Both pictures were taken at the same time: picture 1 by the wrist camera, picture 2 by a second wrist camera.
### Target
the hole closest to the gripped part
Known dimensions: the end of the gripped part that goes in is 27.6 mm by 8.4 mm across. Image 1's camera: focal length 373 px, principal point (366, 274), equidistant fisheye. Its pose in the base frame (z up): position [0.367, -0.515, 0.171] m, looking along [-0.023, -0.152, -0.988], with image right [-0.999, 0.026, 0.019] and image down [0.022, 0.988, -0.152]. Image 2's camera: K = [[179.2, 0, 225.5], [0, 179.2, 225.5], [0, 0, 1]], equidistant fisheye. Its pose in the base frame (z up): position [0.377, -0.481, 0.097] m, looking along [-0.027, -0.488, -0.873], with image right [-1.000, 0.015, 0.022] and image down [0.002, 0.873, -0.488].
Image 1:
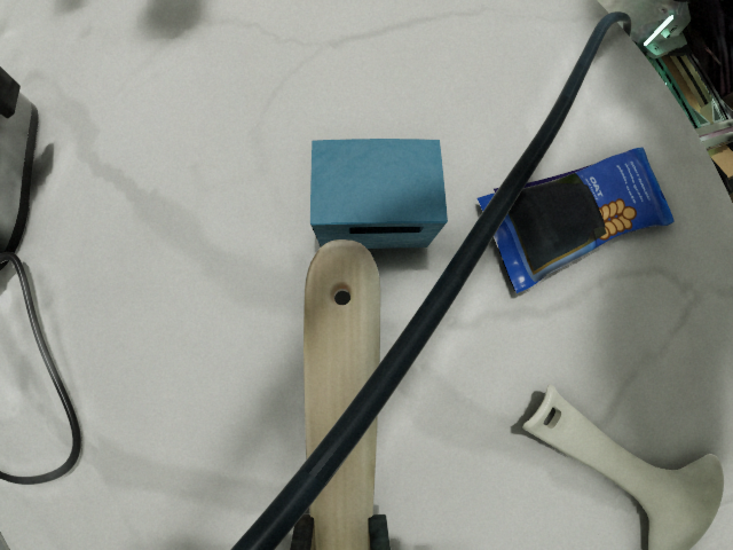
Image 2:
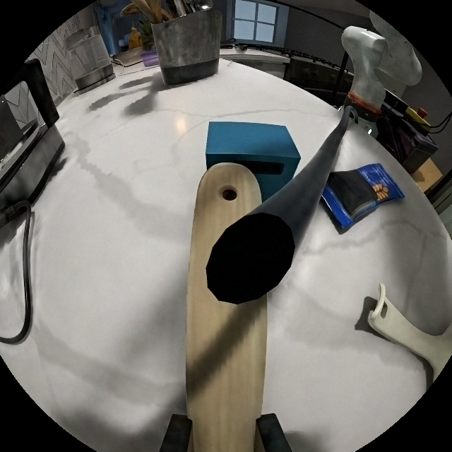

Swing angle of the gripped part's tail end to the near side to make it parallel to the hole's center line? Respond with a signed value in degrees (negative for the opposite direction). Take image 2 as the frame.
+0.4
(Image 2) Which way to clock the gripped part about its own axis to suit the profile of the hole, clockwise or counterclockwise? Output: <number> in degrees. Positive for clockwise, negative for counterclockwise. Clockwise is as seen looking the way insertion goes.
-1.7
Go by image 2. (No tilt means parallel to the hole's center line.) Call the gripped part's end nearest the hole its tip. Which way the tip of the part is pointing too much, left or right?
It points too much to the right.
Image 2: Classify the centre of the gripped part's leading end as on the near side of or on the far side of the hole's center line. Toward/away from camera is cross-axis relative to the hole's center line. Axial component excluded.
Near side
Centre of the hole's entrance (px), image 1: (385, 230)
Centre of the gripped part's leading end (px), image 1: (344, 241)
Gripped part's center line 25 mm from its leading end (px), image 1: (341, 308)
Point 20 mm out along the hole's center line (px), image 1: (387, 281)
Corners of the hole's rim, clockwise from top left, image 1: (348, 227), (424, 226), (420, 232), (349, 233)
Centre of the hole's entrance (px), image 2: (258, 167)
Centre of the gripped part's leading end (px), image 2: (229, 167)
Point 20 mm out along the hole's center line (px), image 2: (263, 196)
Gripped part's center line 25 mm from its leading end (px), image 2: (228, 208)
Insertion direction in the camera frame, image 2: [-0.02, -0.87, 0.49]
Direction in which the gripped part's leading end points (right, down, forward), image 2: [0.04, -0.88, 0.47]
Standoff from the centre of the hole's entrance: 5 mm
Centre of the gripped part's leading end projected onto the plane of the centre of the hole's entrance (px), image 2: (229, 160)
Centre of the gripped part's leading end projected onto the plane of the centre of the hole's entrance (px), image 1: (344, 227)
